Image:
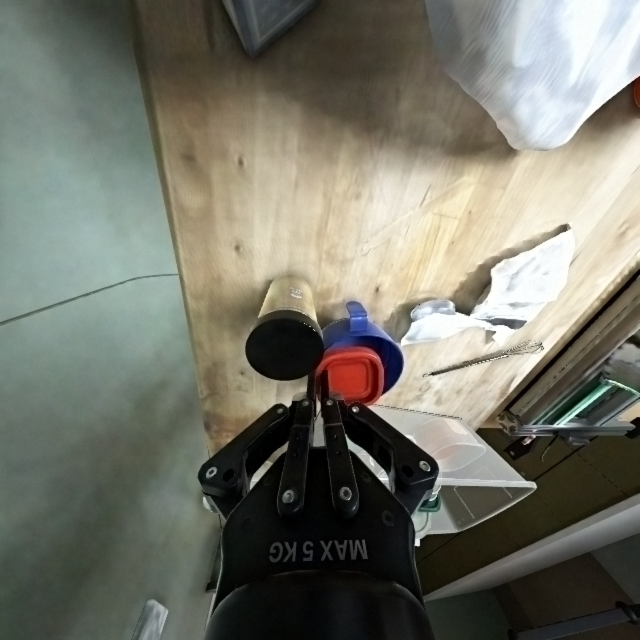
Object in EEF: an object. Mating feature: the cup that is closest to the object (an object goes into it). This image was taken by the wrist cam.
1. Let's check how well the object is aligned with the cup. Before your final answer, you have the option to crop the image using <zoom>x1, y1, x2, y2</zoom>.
<zoom>220, 230, 450, 460</zoom>
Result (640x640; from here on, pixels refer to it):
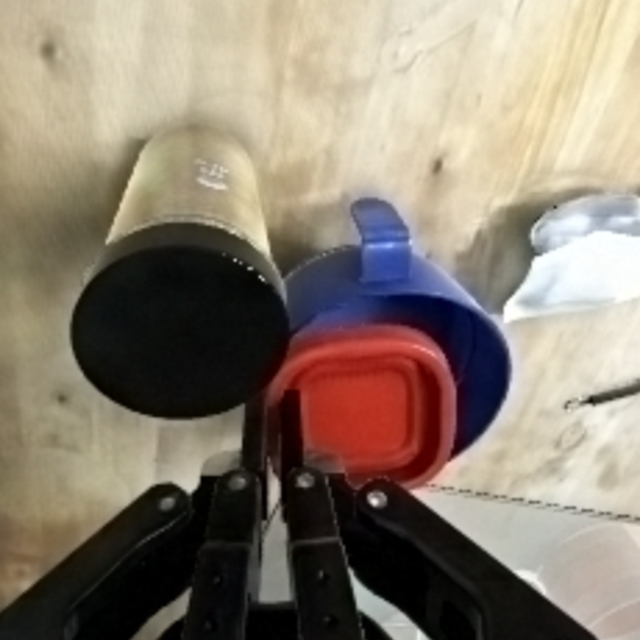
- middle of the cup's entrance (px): [382, 402]
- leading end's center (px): [352, 411]
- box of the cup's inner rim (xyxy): [255, 294, 506, 486]
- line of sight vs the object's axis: 37.9°
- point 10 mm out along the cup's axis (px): [390, 421]
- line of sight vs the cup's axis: 48.0°
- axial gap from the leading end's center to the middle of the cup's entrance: 14.2 mm
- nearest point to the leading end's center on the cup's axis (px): [393, 429]
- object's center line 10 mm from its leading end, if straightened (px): [358, 433]
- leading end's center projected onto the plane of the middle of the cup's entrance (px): [343, 384]

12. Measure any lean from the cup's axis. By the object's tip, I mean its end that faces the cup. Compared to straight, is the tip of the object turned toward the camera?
No

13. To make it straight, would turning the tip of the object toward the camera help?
Yes

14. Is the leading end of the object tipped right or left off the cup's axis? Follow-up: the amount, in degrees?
right, 2.2°

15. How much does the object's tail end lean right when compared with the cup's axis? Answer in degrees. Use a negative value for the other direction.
-2.2

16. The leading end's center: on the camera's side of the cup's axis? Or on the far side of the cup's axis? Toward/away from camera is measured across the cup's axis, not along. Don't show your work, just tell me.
camera's side

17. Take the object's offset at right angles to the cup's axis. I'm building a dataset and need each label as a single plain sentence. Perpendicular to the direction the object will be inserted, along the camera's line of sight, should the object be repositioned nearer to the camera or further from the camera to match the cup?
It should be repositioned further from the camera.

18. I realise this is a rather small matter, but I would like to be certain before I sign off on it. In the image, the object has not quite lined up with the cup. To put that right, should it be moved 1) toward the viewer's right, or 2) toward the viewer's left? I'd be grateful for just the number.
1

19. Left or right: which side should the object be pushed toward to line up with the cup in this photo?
right
